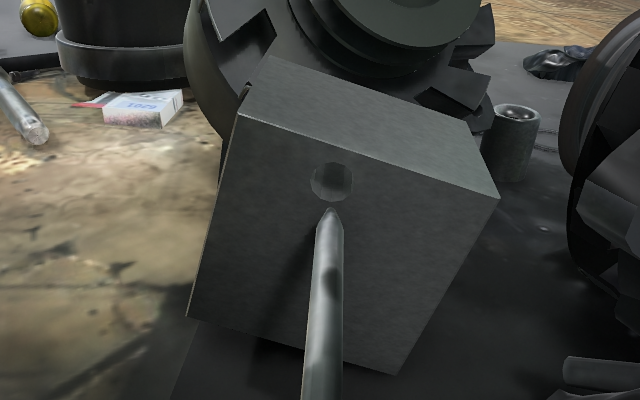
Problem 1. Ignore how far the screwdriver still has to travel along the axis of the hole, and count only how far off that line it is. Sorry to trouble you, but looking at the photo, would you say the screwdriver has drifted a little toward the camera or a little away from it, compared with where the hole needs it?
away
